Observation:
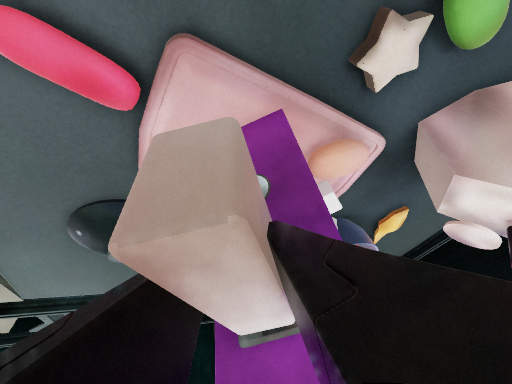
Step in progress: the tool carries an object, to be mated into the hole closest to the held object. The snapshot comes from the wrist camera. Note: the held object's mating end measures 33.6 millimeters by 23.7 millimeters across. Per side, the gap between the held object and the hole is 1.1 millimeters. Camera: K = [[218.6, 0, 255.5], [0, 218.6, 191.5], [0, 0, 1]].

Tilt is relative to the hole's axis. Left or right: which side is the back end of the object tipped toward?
Right
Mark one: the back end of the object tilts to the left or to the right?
right
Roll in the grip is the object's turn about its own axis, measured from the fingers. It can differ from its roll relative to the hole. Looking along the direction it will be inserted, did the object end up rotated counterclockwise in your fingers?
No
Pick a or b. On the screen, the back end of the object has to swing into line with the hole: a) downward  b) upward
a
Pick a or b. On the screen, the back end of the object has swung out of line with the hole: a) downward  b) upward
b
